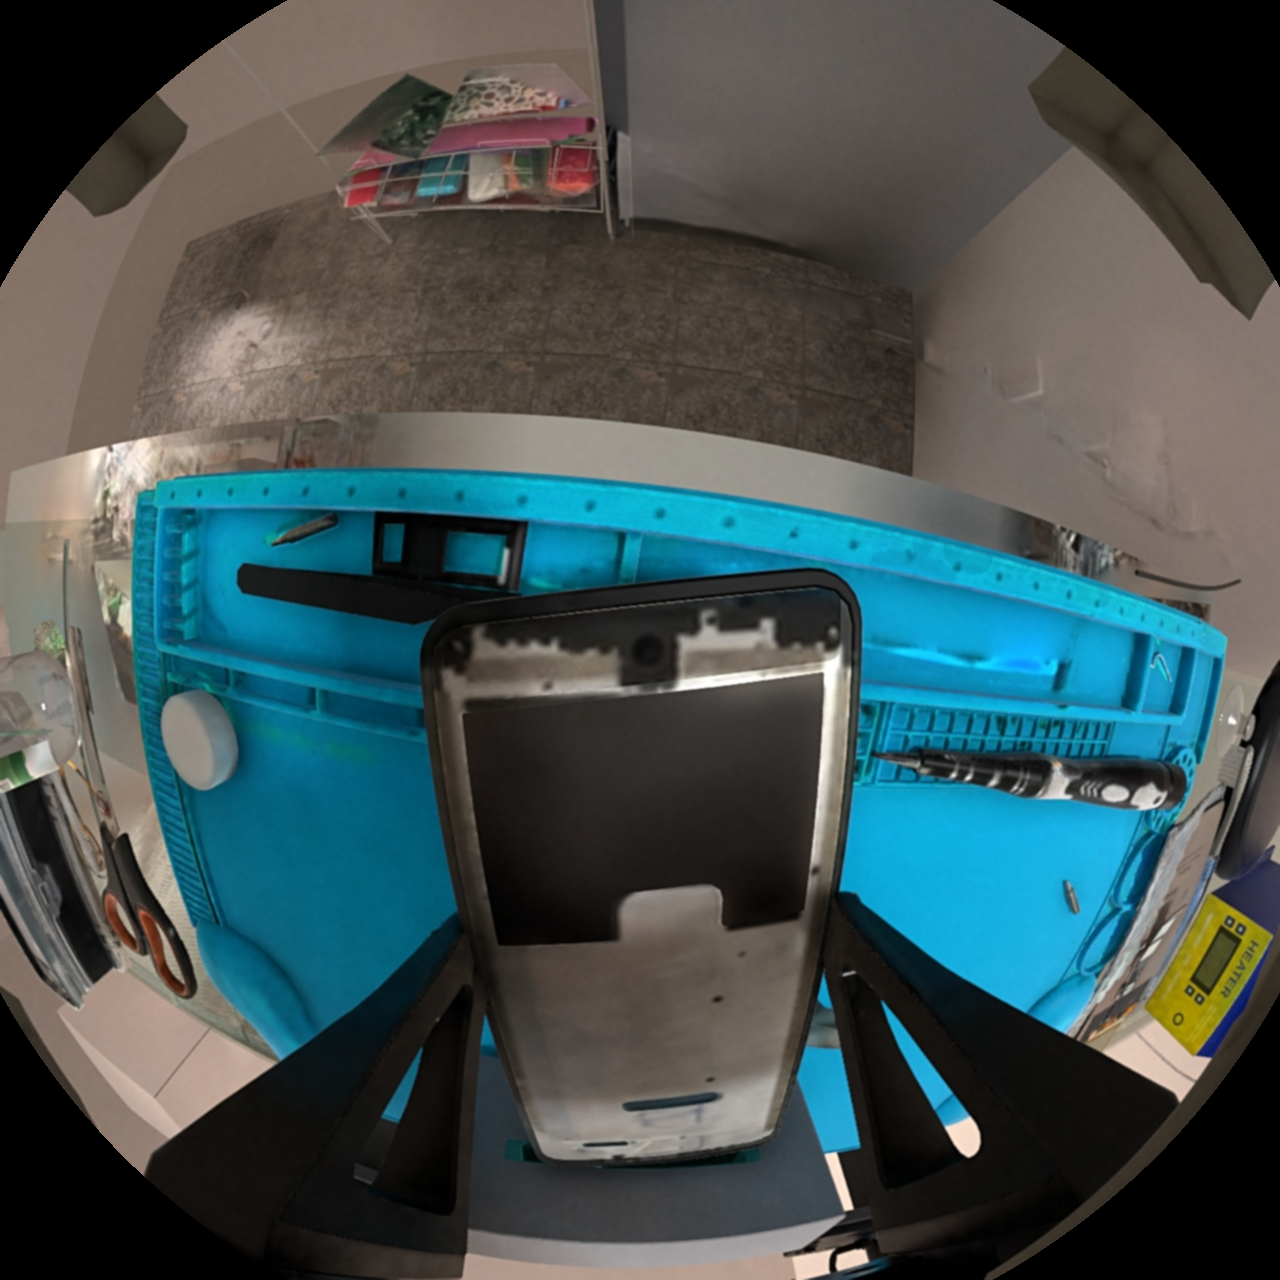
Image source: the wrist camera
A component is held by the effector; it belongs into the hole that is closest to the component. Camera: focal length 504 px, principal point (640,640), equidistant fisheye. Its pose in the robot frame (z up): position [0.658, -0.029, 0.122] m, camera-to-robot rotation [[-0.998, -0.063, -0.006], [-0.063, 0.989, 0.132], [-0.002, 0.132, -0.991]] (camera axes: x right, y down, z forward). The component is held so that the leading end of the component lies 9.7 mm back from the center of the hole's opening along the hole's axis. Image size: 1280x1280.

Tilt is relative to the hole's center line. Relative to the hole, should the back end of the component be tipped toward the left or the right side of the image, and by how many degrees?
Toward the right side, 9.1 degrees

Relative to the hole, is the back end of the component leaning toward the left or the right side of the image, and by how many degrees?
Toward the left side, 9.1 degrees

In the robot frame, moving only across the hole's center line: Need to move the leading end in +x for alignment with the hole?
yes

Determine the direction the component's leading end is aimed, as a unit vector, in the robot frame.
[-0.11, 0.99, 0.01]

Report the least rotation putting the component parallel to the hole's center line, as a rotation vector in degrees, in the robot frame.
[-1, 0, -9]

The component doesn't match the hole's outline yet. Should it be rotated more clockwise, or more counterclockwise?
It should be rotated more clockwise.

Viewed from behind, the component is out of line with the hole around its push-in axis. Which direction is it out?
Counterclockwise
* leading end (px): (658,1154)
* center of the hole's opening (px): (635,1158)
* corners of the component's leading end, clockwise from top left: (555,1150), (758,1130), (763,1147), (554,1167)
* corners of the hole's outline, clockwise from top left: (521,1141), (742,1144), (746,1161), (519,1160)
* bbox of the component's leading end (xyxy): [554, 1130, 763, 1167]
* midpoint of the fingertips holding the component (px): (653,932)
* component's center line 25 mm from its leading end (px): (656,1122)
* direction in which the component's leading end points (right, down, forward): [0.05, 0.99, 0.12]
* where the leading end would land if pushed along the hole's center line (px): (654,1164)
